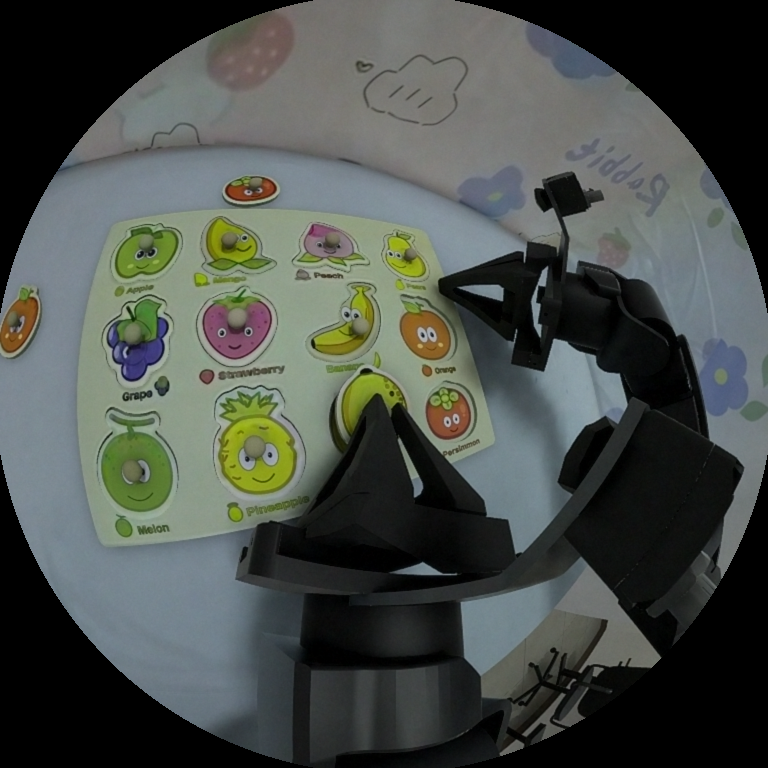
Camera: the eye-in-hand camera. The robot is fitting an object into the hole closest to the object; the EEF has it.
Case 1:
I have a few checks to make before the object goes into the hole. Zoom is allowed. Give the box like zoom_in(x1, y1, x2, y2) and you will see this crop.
zoom_in(230, 300, 440, 510)
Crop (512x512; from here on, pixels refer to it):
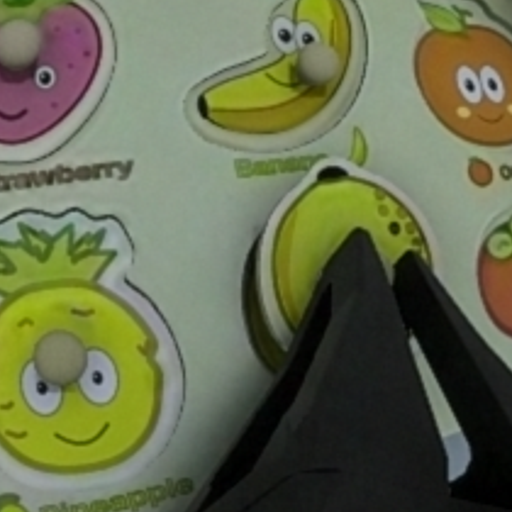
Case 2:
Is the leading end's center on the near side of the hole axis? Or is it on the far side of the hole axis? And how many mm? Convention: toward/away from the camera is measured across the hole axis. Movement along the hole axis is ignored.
2.5 mm to the far side
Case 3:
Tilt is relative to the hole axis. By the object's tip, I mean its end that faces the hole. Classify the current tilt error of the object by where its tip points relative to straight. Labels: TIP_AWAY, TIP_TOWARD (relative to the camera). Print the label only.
TIP_AWAY
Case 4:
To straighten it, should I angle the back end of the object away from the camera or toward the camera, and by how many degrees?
Away from the camera, 3 degrees
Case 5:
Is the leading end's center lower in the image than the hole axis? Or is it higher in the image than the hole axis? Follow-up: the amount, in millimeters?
4.7 mm higher
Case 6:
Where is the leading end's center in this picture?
(351,276)
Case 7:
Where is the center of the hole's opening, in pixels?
(334,302)
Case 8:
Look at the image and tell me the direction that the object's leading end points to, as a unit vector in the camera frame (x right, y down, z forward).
[-0.44, 0.20, 0.88]
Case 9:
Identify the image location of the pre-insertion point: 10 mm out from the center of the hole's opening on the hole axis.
(351,297)
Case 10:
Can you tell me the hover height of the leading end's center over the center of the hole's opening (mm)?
8.6
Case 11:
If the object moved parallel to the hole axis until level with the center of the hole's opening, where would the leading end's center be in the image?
(336,282)
